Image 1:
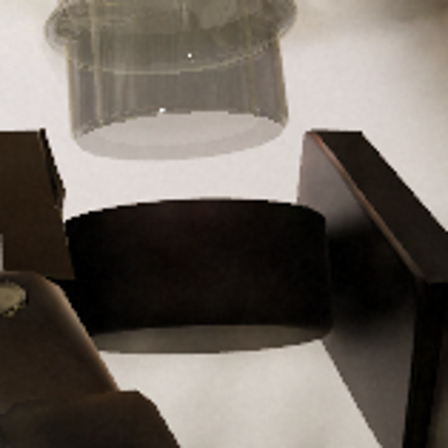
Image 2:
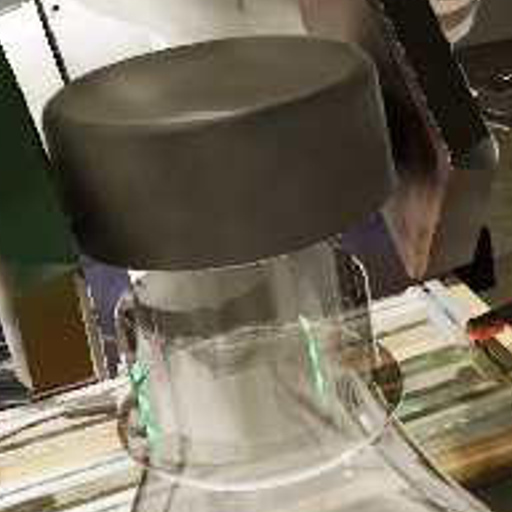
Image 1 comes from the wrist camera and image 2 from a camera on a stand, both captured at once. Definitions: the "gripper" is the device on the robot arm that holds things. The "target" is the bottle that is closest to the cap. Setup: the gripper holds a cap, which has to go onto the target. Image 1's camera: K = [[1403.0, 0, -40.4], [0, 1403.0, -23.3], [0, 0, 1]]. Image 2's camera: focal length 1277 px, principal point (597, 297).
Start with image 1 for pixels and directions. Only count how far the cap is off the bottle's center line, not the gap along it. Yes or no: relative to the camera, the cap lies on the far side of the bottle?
Yes
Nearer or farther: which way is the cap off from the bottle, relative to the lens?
Farther
